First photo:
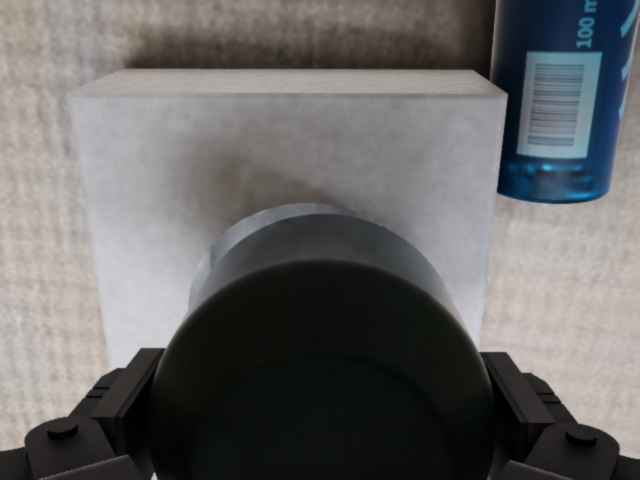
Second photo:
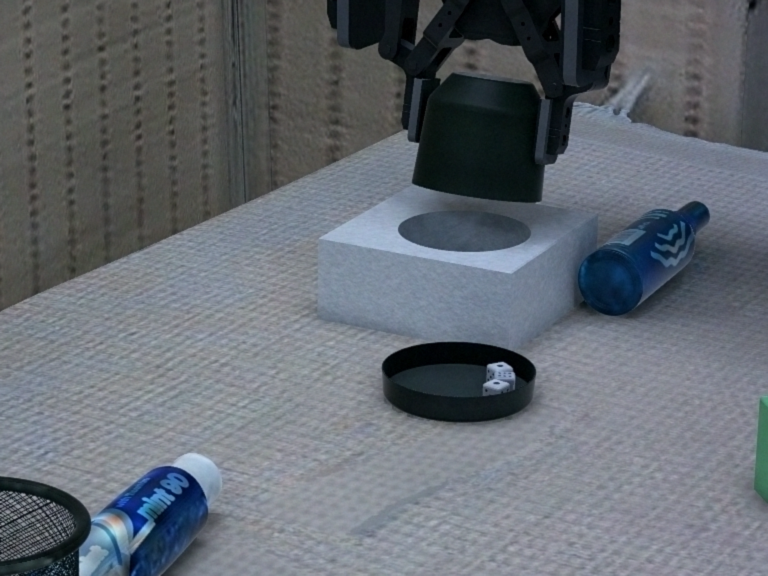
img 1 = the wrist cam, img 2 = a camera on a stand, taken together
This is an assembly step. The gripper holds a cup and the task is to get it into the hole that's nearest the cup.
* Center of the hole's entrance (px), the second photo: [464, 230]
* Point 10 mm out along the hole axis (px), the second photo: [465, 214]
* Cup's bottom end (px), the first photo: [323, 348]
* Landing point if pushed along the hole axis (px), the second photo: [475, 230]
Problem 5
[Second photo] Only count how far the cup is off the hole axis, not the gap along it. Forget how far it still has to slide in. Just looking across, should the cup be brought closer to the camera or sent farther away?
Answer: closer
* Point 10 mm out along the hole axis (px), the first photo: [307, 334]
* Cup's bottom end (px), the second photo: [476, 191]
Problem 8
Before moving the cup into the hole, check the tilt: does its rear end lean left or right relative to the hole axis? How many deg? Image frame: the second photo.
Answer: Right, 6.2°
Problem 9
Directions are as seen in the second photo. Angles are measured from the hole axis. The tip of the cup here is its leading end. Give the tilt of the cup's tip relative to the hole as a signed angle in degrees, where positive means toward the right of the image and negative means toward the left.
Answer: -6.2°
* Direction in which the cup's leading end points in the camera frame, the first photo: [0.01, -0.17, 0.99]
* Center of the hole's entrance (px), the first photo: [309, 318]
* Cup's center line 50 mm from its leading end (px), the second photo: [488, 105]
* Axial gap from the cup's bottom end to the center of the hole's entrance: 2.37 cm
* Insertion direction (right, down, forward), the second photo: [-0.02, 0.94, 0.33]
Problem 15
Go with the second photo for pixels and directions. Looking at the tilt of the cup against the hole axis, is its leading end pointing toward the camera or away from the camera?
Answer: Toward
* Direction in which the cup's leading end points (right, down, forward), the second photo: [-0.14, 0.98, 0.14]
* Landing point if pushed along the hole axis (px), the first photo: [325, 307]
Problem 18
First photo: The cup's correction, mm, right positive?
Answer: -4.8 mm
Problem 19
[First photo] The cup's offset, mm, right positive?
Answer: 4.8 mm
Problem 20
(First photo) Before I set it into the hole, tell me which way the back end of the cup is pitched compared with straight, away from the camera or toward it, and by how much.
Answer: Toward the camera by 12.9°
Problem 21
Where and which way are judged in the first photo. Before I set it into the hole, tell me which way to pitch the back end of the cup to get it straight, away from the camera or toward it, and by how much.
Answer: Away from the camera by 12.9°
